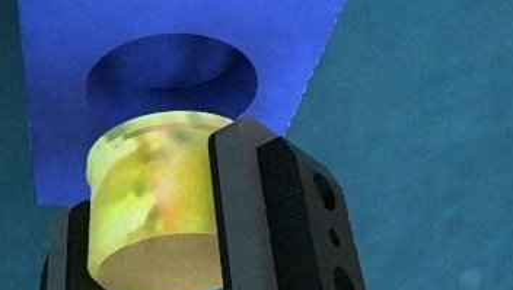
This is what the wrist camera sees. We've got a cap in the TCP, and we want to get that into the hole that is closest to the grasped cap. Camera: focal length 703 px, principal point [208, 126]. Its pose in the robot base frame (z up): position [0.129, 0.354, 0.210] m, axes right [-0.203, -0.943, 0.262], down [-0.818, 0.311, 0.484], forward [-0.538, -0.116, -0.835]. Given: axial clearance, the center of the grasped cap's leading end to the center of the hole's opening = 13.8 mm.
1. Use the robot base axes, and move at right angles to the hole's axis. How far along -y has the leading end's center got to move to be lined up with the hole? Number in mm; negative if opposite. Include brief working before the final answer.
Move right ≈ 0.4 mm, along [-0.19, -0.96, 0.20]
Move to the far side ≈ -3.7 mm, along [-0.90, 0.09, -0.42]
y: 0.4 × -0.96 + -3.7 × 0.09 = -0.7 mm
Final answer: +0.7
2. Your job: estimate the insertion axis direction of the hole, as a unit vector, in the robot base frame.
[0.39, -0.26, -0.89]
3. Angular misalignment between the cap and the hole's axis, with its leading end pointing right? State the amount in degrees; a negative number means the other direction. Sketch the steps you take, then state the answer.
Leading end at [173, 159]
20 mm back along its center line: [178, 254]
If it were straight, that would be at [177, 254]
The difference has a component of 1.4 px right
At about 5.63 px/mm, that's 1.4 / 5.63 = 0.2 mm
Its back end leans asin(0.2 / 20) = 1° that way, so its leading end points left
Final answer: -1
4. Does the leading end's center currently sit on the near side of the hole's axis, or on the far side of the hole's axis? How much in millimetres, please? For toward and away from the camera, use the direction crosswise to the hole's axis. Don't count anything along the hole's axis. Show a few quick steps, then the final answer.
Leading end at [173, 159], hole at [172, 90]
Gap along the axis ≈ 13.8 mm
Pushed straight in, it lands at [170, 101]
Its miss has a component of 10.8 px to the far side
Scale that way ≈ 2.96 px/mm
Offset = 10.8 / 2.96 = 3.6 mm
Final answer: 3.6 mm to the far side
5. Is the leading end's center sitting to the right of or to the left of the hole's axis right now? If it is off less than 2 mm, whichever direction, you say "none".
none
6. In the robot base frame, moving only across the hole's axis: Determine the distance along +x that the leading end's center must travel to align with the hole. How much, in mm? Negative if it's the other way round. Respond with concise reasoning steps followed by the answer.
Move right ≈ 0.4 mm, along [-0.19, -0.96, 0.20]
Move to the far side ≈ -3.7 mm, along [-0.90, 0.09, -0.42]
x: 0.4 × -0.19 + -3.7 × -0.9 = 3.3 mm
Final answer: +3.3
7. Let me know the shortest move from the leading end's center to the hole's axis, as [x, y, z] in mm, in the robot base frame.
[3.2, -0.8, 1.6]
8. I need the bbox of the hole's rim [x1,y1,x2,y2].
[85, 33, 258, 138]
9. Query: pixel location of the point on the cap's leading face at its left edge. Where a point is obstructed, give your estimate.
[86, 164]
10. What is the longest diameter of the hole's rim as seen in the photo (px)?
173
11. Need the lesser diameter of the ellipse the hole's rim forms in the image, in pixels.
104
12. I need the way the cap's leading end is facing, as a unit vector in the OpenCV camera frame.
[-0.08, -0.82, 0.56]
